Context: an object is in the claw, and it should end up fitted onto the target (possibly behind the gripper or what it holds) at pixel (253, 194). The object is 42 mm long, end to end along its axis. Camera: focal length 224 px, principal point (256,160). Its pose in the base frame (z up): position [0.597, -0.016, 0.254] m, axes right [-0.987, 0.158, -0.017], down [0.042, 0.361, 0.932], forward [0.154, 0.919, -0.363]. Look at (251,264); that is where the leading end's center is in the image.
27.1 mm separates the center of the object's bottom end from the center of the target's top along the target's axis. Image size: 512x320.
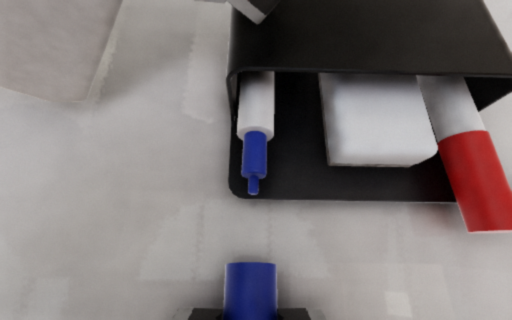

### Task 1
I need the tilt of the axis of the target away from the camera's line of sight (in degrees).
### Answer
77 deg

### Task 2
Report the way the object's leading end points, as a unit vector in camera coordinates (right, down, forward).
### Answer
[0.01, -0.86, 0.50]

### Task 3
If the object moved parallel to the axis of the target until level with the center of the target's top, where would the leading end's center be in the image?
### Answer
(252,193)

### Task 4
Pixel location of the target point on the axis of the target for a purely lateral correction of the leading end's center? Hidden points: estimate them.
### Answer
(251,264)

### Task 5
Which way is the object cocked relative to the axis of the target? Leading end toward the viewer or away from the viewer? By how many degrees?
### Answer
away, 9 deg

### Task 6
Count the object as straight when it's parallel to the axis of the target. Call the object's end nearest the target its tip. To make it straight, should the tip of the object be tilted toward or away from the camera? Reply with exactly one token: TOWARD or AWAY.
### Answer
TOWARD

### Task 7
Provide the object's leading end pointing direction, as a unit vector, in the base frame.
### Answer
[0.04, 0.15, -0.99]

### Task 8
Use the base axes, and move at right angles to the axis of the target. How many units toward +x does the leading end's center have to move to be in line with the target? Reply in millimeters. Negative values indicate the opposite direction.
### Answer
+0.2

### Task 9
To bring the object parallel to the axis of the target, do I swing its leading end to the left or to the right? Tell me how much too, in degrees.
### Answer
right, 1 deg

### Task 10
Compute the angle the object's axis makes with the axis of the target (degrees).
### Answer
9 deg
